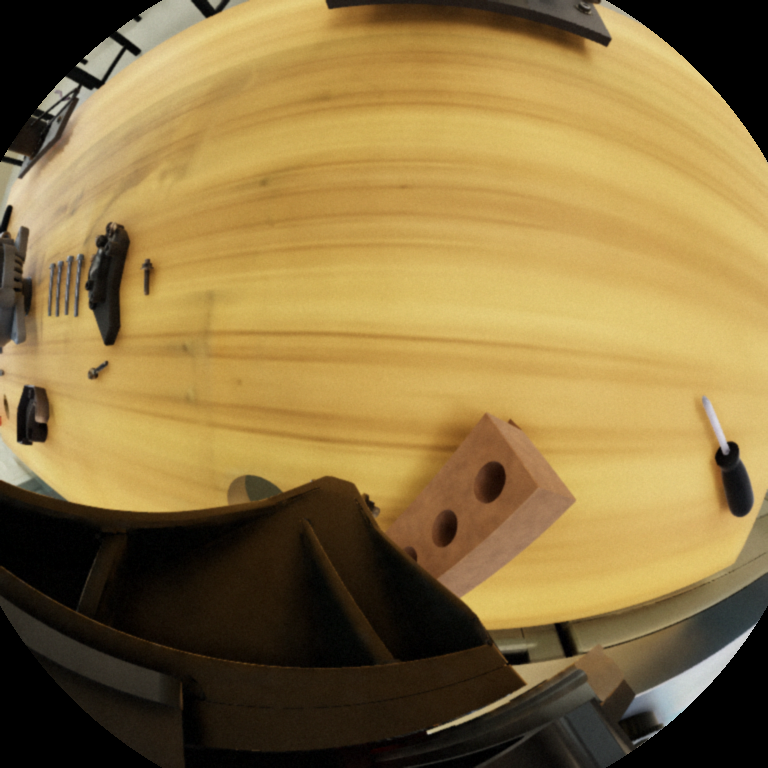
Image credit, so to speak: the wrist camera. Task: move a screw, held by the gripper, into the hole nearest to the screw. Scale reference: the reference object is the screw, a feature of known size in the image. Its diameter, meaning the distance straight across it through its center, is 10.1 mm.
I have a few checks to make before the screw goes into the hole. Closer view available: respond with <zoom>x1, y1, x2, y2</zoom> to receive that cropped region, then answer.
<zoom>360, 470, 500, 610</zoom>
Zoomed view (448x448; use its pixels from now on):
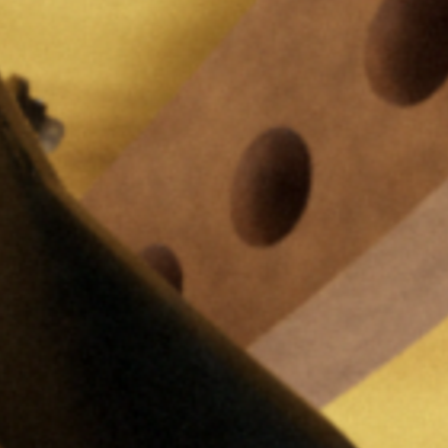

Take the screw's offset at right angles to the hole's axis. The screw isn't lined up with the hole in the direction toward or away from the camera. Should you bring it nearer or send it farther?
Nearer

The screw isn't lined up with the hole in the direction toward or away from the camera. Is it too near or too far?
Too far
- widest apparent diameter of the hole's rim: 125 px
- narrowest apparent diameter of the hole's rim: 78 px
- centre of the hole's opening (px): [269, 187]
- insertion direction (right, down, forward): [0.86, 0.40, 0.32]

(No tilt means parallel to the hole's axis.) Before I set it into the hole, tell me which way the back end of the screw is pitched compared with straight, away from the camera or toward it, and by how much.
Away from the camera by 7.4°

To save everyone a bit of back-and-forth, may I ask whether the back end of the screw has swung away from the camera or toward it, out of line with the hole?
Away

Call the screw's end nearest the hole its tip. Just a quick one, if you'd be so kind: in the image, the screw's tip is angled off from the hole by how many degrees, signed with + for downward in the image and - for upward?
+6.8°
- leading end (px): [57, 138]
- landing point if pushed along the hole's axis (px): [243, 183]
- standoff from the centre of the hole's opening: 27.3 mm
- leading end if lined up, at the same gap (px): [78, 141]
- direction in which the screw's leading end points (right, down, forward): [0.87, 0.47, 0.15]
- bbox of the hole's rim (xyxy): [229, 126, 312, 248]
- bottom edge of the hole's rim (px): [253, 247]
